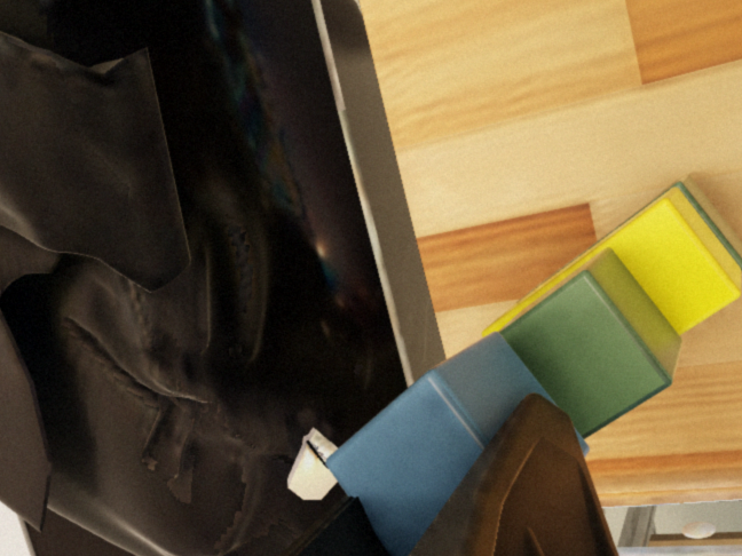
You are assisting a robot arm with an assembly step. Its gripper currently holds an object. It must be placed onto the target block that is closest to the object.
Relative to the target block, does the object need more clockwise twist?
Yes.
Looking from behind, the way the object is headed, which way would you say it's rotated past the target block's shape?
Counterclockwise.
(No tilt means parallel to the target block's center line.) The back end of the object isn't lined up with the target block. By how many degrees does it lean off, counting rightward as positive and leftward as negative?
-4°
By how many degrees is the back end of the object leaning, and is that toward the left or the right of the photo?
4°, toward the left.
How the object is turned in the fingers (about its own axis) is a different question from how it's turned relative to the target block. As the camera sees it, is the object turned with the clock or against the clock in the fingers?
against
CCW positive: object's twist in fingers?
+13°
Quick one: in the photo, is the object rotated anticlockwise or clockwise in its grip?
It's rotated anticlockwise in its grip.
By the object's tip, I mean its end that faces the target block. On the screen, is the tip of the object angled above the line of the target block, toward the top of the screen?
No
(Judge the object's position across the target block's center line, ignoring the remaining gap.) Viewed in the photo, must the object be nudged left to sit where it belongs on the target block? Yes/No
No
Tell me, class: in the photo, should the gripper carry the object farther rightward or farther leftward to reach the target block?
It should carry it farther rightward.
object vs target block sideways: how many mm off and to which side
14 mm, left
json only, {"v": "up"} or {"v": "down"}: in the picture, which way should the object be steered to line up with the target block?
{"v": "up"}
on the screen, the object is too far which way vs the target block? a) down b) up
a
